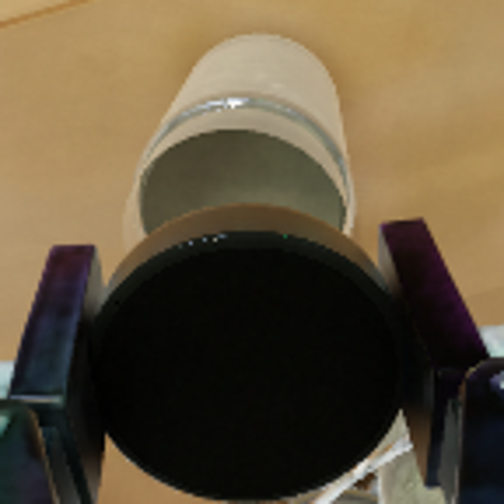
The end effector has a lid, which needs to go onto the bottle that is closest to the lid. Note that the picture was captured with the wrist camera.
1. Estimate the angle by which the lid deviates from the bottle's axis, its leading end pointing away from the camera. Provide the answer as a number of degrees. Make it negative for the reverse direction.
2.8
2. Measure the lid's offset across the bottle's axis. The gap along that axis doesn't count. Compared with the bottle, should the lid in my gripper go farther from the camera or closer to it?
It should go closer to the camera.
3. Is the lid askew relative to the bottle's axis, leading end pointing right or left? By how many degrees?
4.1 degrees left
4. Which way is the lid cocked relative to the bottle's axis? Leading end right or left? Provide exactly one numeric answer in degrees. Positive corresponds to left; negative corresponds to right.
4.1
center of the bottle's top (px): [240, 212]
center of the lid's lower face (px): [246, 341]
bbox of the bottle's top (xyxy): [143, 118, 339, 299]
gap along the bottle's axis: 34.8 mm
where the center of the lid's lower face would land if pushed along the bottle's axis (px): [258, 249]
